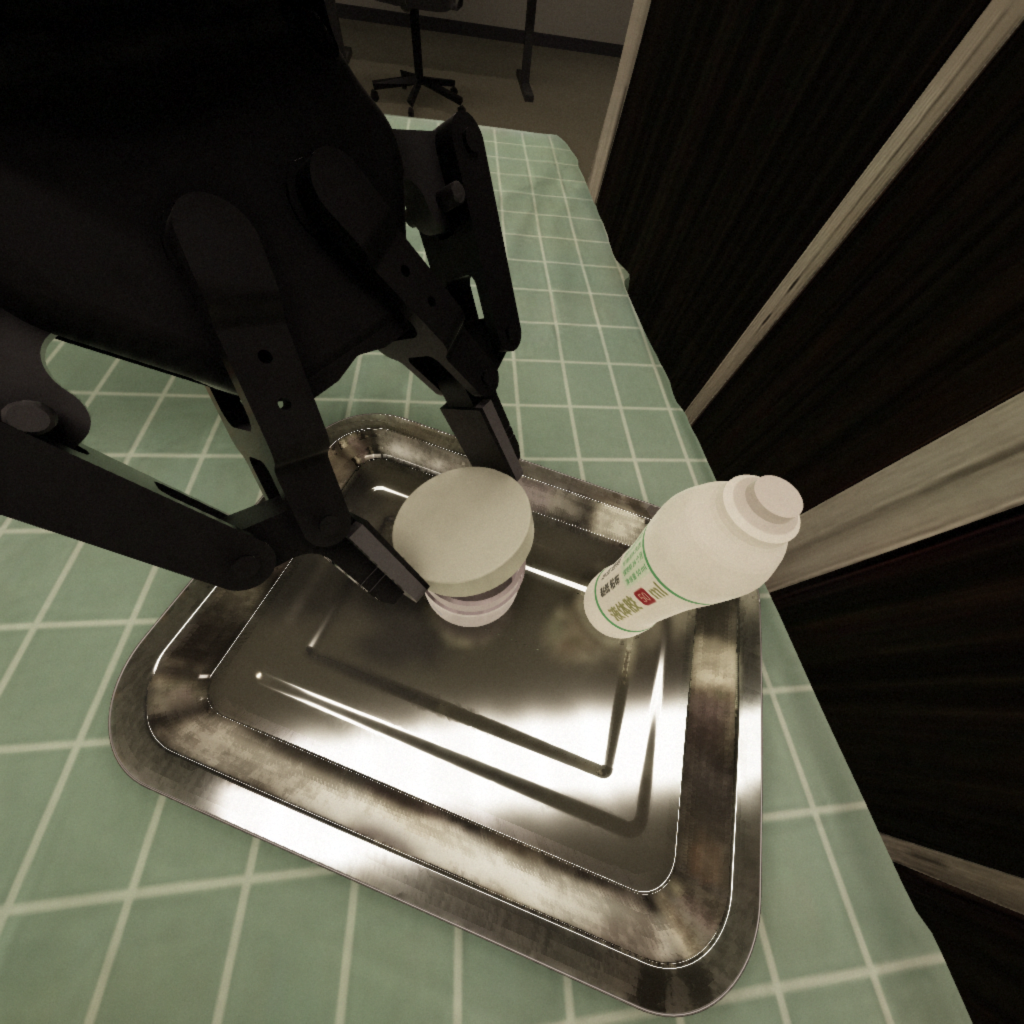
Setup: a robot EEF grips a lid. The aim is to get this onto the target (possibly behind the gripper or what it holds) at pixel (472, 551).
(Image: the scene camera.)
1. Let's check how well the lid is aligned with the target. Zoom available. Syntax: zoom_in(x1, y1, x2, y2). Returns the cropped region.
zoom_in(360, 420, 590, 650)
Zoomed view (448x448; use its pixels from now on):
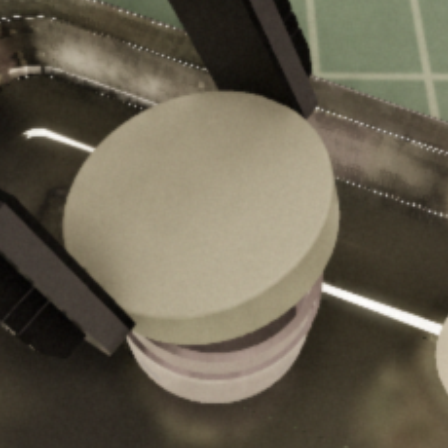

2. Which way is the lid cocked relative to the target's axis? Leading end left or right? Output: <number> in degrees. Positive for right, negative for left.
14

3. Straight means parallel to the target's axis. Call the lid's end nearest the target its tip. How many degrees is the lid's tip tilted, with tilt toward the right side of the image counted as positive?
14°

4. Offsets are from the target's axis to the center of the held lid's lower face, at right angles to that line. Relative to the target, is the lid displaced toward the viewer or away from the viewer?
Away from the viewer

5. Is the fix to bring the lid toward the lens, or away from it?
Toward the lens, 3.6 mm.

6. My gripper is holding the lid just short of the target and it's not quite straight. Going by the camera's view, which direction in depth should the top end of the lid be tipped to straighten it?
Toward the camera

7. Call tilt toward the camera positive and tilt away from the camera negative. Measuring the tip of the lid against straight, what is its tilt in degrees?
+10°

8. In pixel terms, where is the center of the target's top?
(218, 255)

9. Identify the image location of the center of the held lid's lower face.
(210, 223)

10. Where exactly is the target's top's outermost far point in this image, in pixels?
(217, 162)

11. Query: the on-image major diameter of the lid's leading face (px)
263

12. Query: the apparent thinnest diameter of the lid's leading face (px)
209

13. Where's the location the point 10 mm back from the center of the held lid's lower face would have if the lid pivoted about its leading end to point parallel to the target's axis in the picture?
(210, 201)

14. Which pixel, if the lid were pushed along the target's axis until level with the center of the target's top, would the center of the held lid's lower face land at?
(210, 239)

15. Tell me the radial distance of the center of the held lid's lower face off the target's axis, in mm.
4.0
